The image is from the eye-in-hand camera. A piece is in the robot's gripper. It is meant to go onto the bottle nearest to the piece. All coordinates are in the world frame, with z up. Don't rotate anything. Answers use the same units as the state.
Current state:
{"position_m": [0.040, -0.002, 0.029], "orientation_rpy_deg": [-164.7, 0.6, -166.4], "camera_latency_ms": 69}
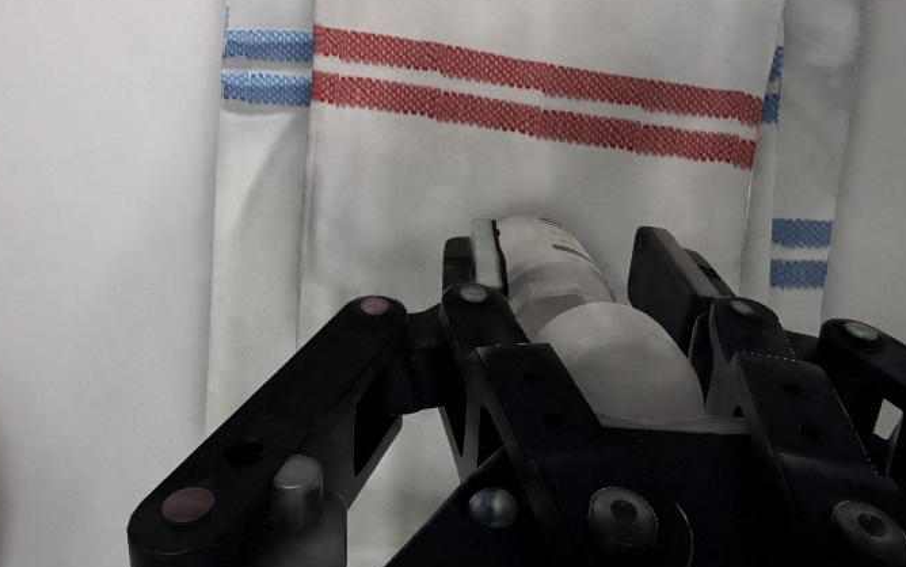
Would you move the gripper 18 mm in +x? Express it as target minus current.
[0.018, 0.000, 0.000]
